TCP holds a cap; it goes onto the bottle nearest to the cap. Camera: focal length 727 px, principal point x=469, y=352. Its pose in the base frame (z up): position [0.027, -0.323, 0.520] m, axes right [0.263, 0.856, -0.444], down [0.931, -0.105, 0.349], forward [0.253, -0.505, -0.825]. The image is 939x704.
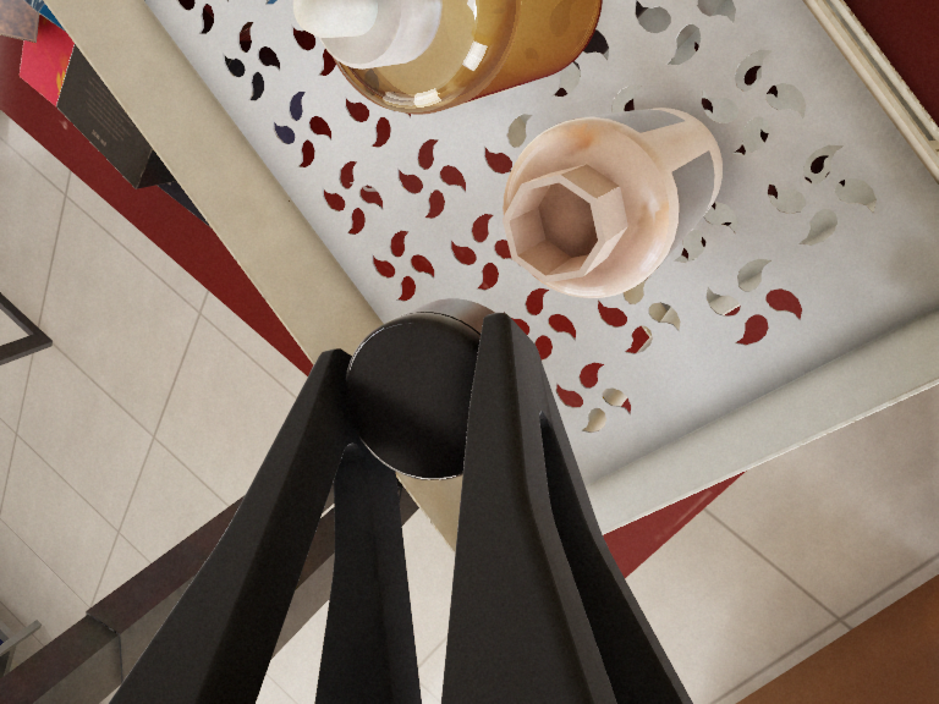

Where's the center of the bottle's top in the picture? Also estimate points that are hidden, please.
x=552, y=230

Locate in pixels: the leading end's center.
x=457, y=372

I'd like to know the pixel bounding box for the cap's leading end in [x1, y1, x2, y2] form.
[389, 298, 530, 442]

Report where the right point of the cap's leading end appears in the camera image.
x=530, y=383

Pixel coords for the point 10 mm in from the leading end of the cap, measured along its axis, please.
x=436, y=388

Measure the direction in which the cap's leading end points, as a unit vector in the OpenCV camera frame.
[0.32, -0.24, 0.92]

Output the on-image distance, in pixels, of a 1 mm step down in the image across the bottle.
5.0

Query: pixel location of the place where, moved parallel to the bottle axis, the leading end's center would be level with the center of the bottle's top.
x=522, y=319

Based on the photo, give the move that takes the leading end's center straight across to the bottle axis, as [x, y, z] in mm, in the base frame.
[-16.9, 11.1, 0.0]

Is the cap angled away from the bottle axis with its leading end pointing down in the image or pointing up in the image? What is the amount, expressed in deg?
8° down

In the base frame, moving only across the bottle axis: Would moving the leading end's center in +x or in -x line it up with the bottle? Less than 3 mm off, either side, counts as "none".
-x

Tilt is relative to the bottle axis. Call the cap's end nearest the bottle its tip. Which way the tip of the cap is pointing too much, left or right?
It points too much to the left.

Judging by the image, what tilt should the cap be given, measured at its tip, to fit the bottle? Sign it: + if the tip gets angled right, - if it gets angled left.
8°

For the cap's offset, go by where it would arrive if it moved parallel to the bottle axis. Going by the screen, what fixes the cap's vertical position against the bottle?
Bring it higher

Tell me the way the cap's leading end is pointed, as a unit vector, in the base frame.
[0.09, -0.16, -0.98]

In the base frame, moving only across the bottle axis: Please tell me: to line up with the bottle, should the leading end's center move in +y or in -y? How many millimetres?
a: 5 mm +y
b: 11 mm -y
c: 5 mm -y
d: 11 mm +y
d
